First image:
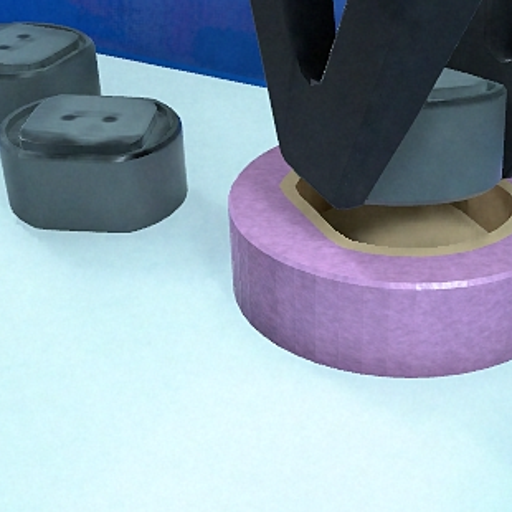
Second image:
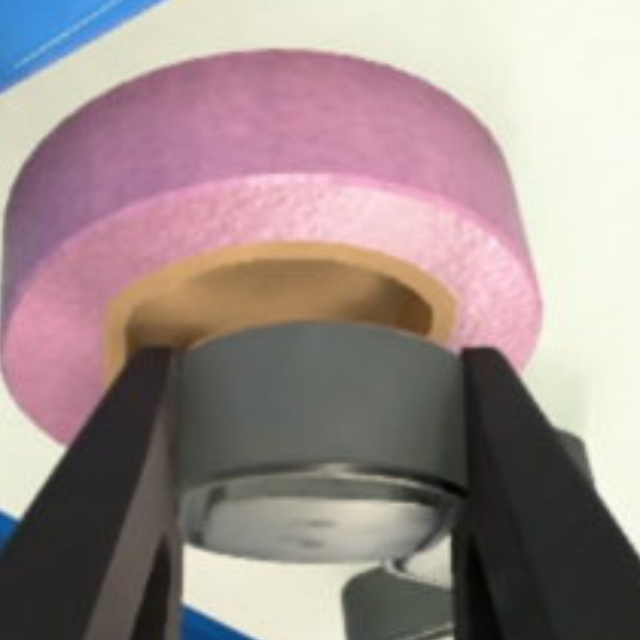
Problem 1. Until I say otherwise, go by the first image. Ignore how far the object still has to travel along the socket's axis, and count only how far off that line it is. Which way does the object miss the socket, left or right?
left
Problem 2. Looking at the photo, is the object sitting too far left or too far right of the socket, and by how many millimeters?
Too far left, 1 mm
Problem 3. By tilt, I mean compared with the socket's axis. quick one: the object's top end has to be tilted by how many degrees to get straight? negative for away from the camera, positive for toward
+11°
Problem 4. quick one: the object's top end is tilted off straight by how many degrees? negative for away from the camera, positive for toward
-11°
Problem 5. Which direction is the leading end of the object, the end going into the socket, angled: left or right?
right
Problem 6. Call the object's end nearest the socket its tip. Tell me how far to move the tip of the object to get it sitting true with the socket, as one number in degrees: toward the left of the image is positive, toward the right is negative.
2°
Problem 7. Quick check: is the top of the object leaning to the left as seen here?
Yes.
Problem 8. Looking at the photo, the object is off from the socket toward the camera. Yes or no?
Yes
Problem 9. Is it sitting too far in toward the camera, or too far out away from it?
Too far in toward the camera
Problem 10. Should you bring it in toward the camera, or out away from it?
Out away from it
